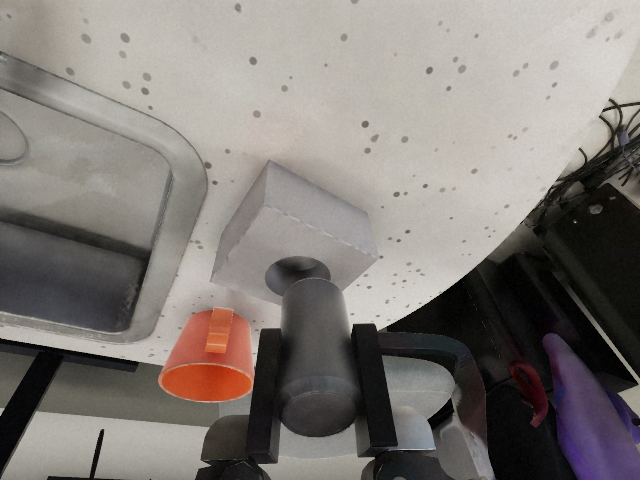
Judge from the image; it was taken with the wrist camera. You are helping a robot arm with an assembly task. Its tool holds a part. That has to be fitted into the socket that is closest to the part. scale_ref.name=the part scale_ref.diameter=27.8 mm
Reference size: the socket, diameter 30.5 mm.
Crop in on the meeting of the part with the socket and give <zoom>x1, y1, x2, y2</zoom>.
<zoom>170, 170, 480, 480</zoom>
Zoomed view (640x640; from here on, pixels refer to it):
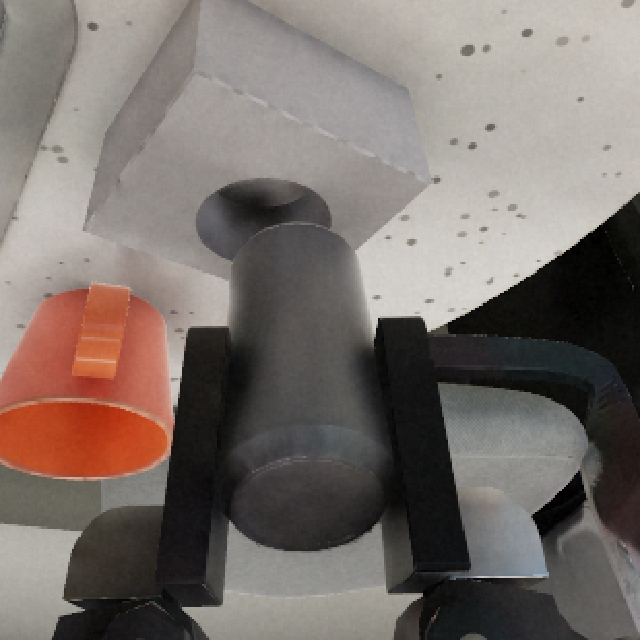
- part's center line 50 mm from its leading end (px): (306, 479)
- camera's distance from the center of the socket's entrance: 15.1 cm
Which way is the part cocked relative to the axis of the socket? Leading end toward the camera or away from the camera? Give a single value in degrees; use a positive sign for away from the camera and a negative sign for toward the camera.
+14.4
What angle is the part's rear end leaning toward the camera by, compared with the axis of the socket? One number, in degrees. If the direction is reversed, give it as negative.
+14.4
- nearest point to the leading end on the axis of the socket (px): (264, 261)
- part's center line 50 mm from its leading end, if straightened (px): (308, 519)
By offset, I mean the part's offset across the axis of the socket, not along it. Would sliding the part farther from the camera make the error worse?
Yes
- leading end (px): (295, 265)
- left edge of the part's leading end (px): (237, 267)
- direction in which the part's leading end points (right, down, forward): [-0.05, -0.48, 0.88]
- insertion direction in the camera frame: [-0.06, -0.68, 0.73]
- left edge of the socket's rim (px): (195, 227)
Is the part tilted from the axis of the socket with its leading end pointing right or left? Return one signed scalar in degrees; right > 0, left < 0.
+0.4
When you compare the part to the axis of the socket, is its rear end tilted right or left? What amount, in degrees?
left, 0.4°
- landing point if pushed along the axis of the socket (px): (293, 229)
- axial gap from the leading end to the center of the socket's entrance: 10.2 mm
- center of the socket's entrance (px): (264, 224)
